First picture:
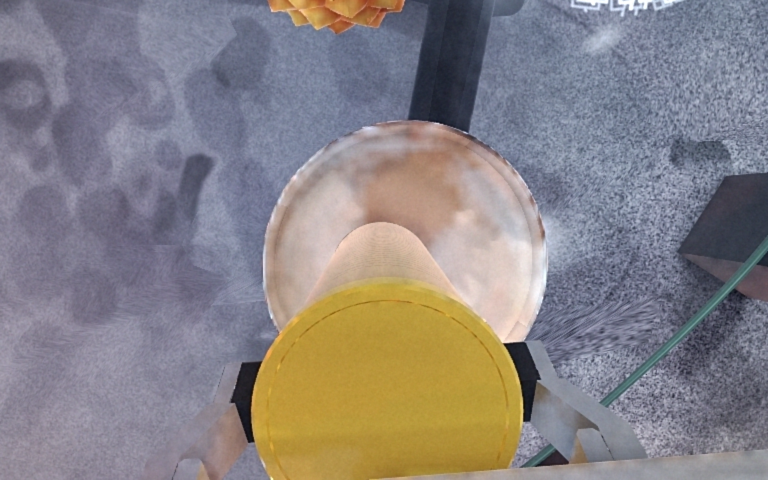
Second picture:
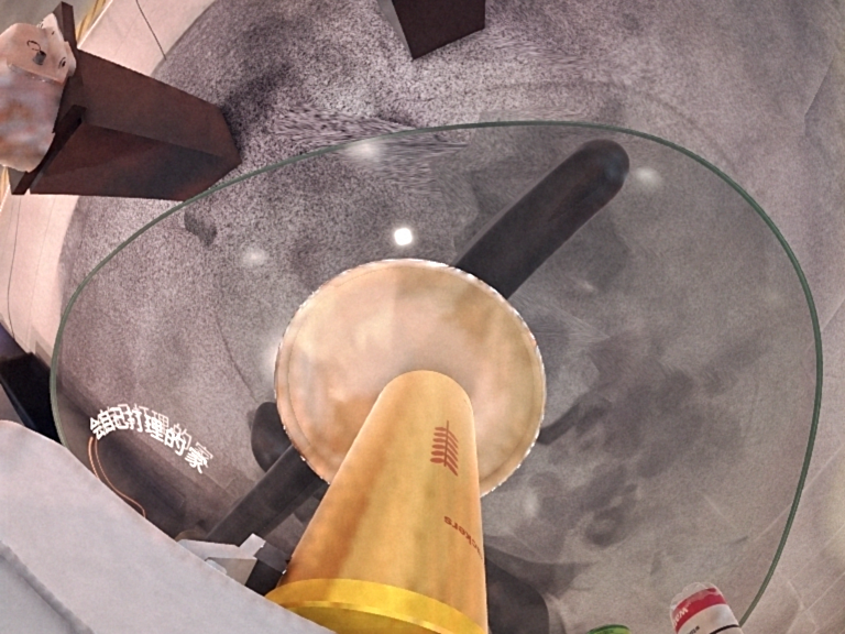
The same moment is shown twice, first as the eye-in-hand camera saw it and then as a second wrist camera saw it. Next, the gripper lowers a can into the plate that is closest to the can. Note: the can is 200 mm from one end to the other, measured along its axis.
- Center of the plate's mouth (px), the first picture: [405, 266]
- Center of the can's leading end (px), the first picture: [381, 271]
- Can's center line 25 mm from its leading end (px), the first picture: [381, 279]
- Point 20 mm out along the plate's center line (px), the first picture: [407, 270]
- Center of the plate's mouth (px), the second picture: [403, 402]
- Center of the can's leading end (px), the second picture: [424, 415]
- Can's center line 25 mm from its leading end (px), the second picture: [420, 430]
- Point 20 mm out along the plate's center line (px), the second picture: [398, 413]
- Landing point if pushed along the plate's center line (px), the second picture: [425, 412]
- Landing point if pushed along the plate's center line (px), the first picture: [381, 270]
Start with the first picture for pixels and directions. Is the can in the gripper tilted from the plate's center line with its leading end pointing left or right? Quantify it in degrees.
0.7° right
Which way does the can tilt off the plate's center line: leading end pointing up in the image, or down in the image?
Up
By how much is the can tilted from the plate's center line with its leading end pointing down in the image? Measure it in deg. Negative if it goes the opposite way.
-2.7
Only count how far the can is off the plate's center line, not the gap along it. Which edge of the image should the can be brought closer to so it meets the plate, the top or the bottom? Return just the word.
top
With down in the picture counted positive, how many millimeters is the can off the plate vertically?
2.4 mm
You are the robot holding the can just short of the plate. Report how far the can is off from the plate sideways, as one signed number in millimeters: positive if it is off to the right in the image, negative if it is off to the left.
-16.8 mm
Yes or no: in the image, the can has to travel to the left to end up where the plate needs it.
No
